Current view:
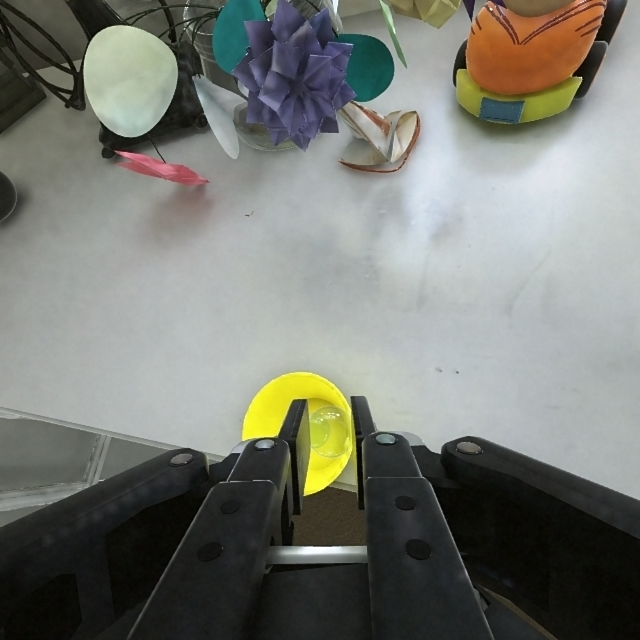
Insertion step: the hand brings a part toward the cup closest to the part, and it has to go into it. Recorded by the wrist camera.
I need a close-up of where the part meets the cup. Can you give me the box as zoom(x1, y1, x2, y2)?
zoom(250, 290, 600, 640)
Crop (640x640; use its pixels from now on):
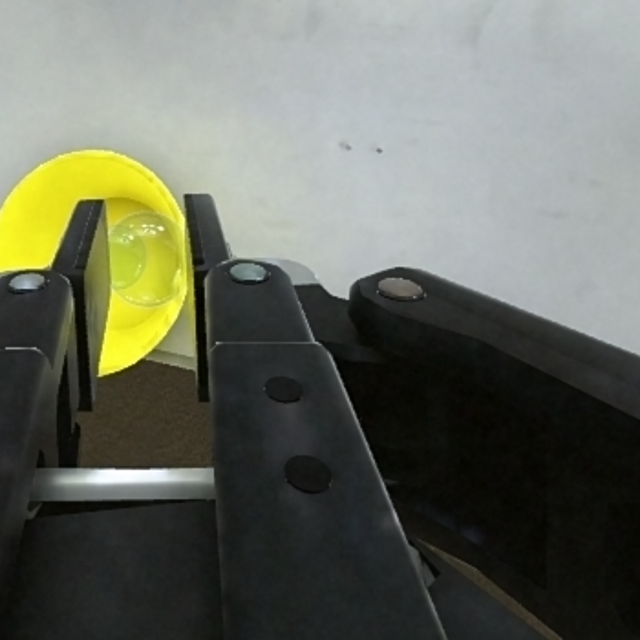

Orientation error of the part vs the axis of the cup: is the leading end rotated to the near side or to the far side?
Far side

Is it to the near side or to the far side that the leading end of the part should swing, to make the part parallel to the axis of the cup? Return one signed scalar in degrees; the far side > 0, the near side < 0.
-13

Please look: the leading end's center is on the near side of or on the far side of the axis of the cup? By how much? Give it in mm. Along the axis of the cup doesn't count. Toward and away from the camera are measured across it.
Near side, 25.6 mm

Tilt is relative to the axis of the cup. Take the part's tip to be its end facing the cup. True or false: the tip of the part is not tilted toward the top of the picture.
False

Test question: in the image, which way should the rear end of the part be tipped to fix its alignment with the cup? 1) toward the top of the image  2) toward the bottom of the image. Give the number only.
1

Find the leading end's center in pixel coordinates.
(147, 257)

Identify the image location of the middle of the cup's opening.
(82, 256)

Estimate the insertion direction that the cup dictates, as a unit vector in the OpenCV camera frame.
[0.26, 0.35, 0.90]

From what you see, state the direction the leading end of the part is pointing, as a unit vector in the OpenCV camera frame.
[0.06, 0.16, 0.99]

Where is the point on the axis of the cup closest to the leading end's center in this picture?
(37, 251)

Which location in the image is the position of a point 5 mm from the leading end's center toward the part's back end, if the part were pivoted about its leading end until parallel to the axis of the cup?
(142, 256)

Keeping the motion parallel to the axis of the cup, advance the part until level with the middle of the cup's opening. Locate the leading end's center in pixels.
(175, 261)
